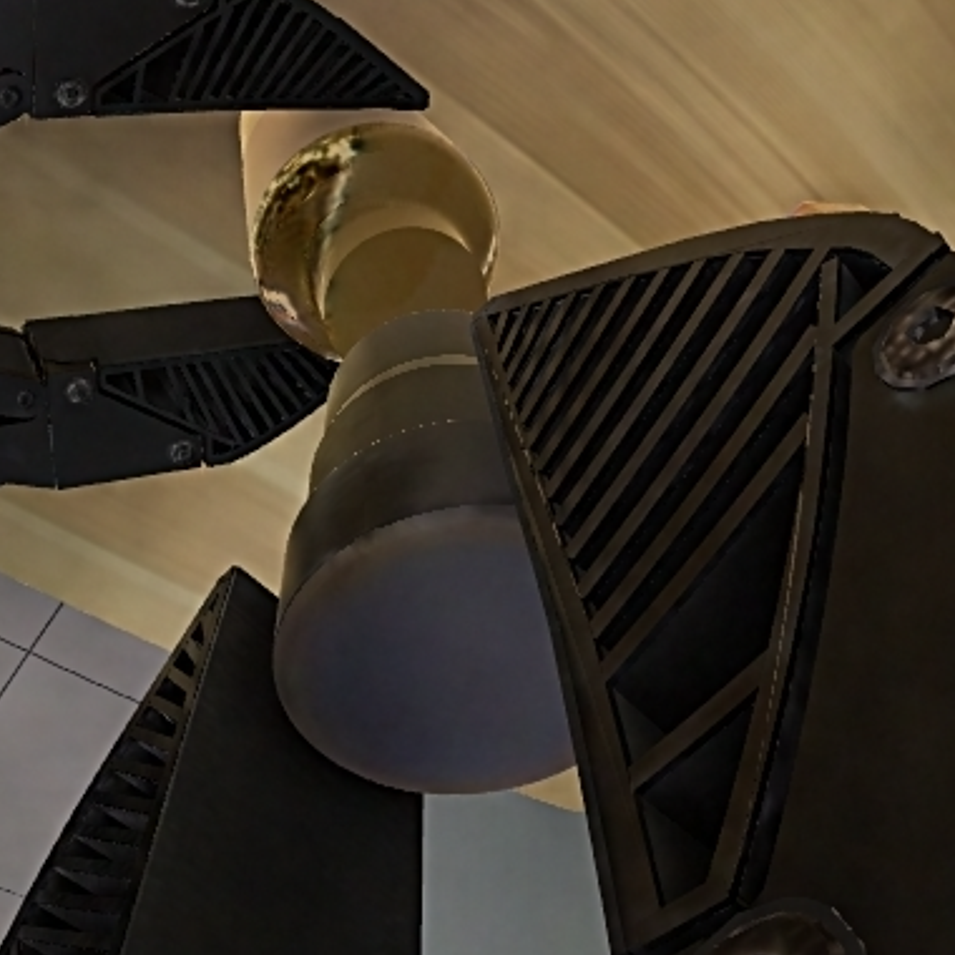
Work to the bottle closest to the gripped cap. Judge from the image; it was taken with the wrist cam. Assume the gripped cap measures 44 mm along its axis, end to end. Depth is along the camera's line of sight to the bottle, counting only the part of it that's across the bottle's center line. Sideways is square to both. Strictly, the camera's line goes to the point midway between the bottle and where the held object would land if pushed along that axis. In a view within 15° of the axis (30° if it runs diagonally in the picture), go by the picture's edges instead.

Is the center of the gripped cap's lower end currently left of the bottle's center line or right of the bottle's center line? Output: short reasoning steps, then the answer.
Leading end at (438, 410), bottle at (406, 307)
Gap along the axis ≈ 31.5 mm
Pushed straight on, it lands at (395, 313)
Its miss has a component of 13.0 px left
Scale that way ≈ 6.72 px/mm
Offset = 13.0 / 6.72 = 1.9 mm
=> left

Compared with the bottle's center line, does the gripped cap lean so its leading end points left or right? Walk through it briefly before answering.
Leading end at (438, 410)
30 mm back along its center line: (461, 562)
If it were straight, that would be at (503, 560)
The difference has a component of 38.7 px left
At about 10.78 px/mm, that's 38.7 / 10.78 = 3.6 mm
Its tail end leans asin(3.6 / 30) = 7° that way, so its leading end points right
=> right

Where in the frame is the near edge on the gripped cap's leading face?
(394, 315)

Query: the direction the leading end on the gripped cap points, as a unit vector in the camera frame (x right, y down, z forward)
[-0.01, -0.51, 0.86]

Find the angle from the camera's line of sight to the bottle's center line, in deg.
24°

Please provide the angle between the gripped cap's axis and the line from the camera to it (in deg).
28°
